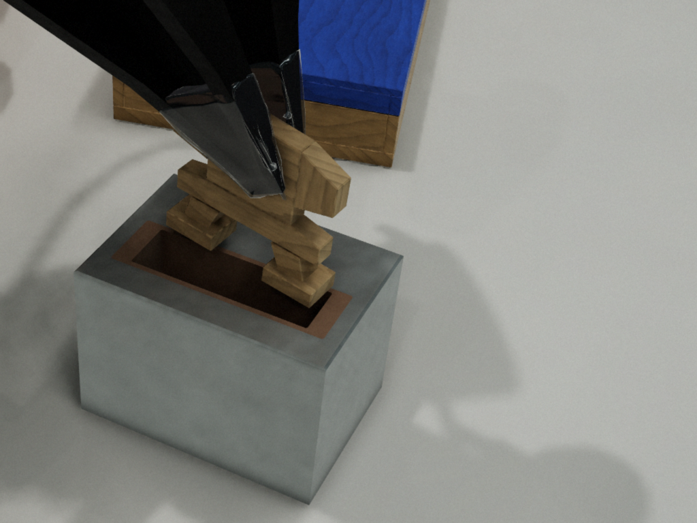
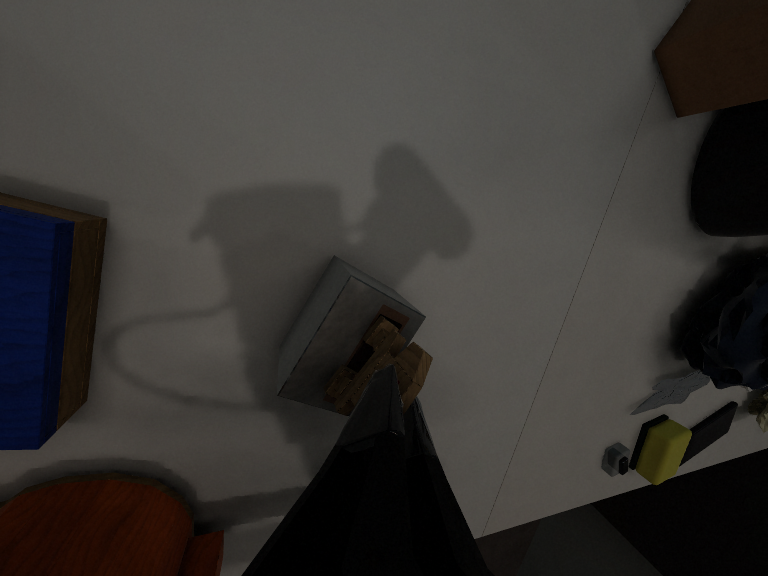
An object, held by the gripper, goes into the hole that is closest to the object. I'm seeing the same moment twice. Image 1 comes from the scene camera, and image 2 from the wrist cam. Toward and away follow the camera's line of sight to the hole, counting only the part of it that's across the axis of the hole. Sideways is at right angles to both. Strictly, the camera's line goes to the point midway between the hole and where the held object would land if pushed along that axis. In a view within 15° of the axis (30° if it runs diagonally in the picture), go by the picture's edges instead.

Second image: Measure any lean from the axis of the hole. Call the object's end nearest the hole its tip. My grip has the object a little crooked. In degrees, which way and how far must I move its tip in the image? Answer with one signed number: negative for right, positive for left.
-4°
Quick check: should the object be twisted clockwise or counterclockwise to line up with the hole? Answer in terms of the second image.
counterclockwise
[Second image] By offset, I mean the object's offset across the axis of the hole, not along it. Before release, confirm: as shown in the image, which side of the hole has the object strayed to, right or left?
Left
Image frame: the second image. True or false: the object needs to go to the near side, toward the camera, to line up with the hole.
False
